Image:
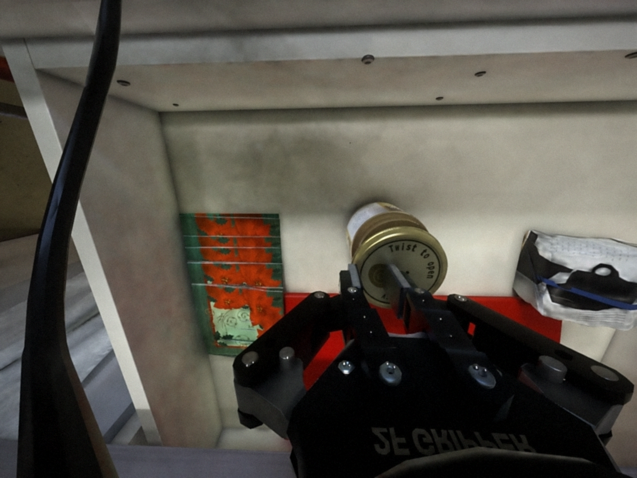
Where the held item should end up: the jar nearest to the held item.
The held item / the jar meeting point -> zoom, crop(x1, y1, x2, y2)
crop(290, 180, 470, 360)
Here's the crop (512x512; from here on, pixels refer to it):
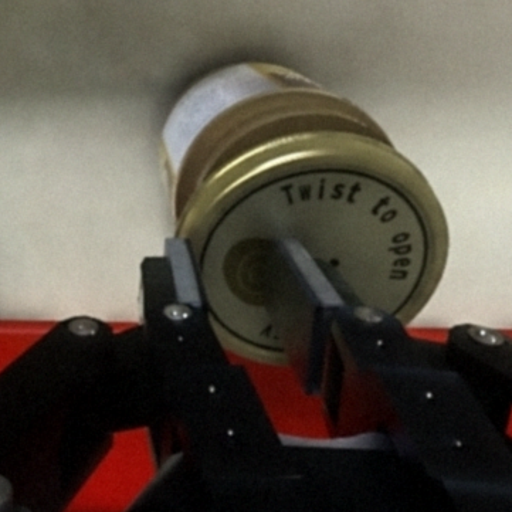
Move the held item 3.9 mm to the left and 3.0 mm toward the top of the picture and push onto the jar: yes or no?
No. That move goes the wrong way. Swing the held item's rear end 9° toward the top of the picture, pivoting on its leading end. Move the held item 3.9 mm to the right and 3.0 mm toward the top of the picture. Then guide it straight on.
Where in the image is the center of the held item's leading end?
(302, 250)
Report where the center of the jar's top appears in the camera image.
(302, 222)
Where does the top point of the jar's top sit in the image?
(315, 112)
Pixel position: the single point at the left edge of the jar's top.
(190, 220)
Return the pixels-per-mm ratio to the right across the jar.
3.4
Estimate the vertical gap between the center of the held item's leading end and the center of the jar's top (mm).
13.5 mm
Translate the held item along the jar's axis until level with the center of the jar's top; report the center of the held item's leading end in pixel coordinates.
(288, 230)
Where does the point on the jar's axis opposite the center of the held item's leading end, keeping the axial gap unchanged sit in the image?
(317, 240)
